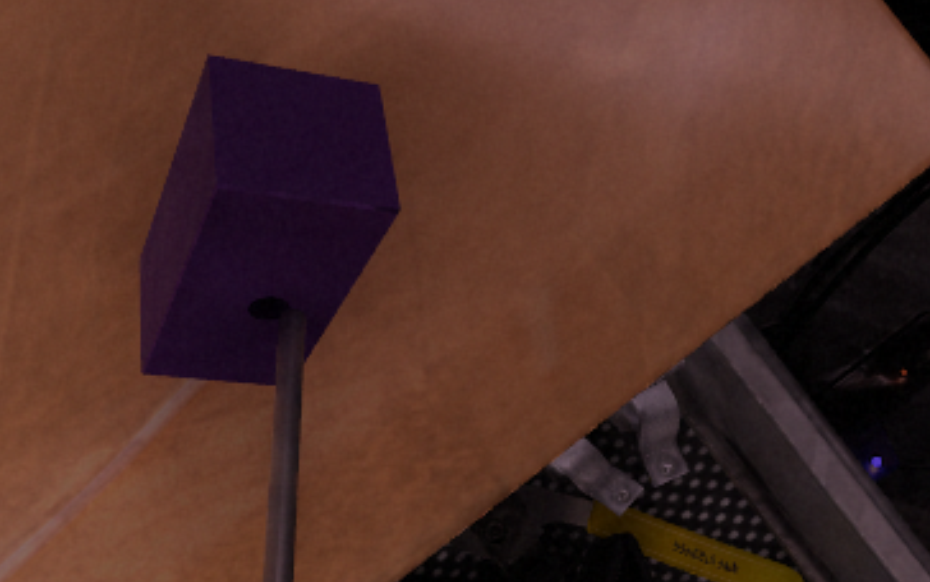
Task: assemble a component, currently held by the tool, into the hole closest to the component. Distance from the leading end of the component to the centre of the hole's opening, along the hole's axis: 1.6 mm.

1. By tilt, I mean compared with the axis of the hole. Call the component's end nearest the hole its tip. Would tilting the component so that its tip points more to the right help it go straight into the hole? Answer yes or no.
no
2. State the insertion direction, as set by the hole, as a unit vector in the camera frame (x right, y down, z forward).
[-0.07, -0.85, 0.52]
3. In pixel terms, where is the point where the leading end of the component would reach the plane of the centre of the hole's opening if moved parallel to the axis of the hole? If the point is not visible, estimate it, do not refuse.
[291, 306]
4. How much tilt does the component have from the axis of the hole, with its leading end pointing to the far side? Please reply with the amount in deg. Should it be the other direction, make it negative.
1
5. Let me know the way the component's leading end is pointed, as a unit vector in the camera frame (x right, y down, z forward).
[0.05, -0.85, 0.53]
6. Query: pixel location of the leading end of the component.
[292, 313]
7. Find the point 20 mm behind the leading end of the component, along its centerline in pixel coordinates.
[288, 413]
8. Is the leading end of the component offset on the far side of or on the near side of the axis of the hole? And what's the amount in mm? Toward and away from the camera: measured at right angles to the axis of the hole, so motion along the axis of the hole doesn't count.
0 mm
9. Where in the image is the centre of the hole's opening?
[269, 308]
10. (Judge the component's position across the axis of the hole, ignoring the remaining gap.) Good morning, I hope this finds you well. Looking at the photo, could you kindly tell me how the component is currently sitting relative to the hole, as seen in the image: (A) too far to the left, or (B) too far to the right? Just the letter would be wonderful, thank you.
B
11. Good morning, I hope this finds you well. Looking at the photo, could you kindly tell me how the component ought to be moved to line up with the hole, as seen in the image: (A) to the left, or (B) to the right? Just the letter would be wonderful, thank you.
A
